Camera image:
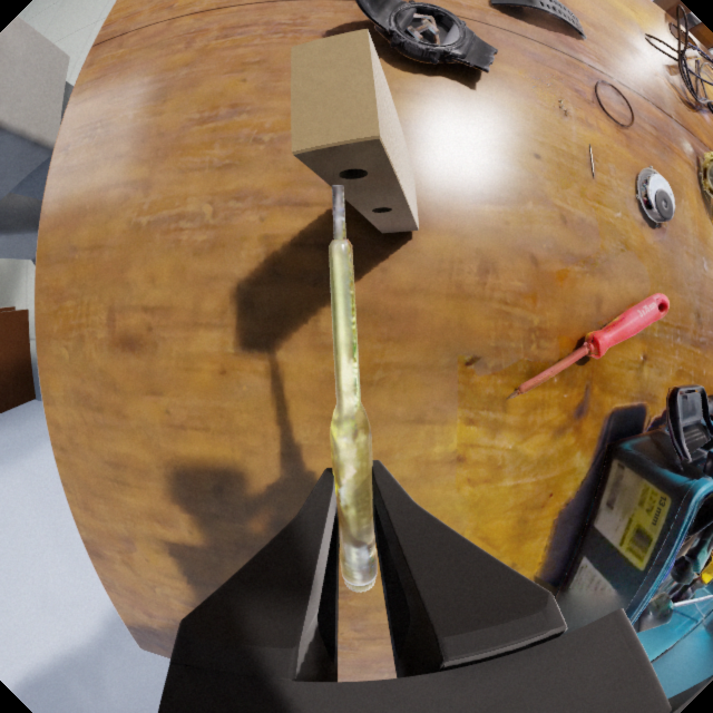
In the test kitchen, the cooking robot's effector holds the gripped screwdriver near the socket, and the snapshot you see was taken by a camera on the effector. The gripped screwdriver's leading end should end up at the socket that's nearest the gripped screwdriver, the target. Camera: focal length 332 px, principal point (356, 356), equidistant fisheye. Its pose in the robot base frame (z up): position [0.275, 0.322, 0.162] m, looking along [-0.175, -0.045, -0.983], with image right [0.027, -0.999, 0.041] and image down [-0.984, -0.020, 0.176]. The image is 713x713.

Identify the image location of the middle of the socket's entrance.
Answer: (353, 174)
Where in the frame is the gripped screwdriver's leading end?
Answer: (337, 185)
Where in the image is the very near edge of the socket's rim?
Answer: (353, 168)
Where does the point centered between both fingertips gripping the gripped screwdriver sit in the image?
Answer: (353, 477)
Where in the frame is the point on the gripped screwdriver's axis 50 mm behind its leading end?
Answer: (347, 376)
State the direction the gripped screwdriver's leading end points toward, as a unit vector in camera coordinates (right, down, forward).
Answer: [-0.04, -0.95, -0.31]
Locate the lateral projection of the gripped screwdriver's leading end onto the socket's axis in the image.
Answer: (353, 182)
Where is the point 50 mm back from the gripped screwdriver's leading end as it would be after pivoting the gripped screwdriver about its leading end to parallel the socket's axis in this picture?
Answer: (350, 384)
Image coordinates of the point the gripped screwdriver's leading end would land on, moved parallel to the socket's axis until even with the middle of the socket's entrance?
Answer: (337, 177)
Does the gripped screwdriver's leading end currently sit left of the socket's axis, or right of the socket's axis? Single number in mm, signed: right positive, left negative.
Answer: -4.0
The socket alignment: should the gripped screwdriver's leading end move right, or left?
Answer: right
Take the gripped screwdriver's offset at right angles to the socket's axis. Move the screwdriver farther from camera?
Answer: No
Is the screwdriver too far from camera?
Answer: Yes
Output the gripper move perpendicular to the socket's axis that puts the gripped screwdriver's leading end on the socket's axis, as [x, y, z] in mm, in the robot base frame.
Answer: [0.4, -3.9, 1.6]
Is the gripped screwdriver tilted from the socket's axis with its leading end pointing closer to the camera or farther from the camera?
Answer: closer
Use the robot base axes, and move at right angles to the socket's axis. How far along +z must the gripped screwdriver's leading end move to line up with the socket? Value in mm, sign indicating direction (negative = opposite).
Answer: 1.6
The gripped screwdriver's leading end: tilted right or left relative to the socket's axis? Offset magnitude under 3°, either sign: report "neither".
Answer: neither
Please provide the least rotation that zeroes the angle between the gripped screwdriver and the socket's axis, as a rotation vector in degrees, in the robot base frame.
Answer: [-1, 8, 1]
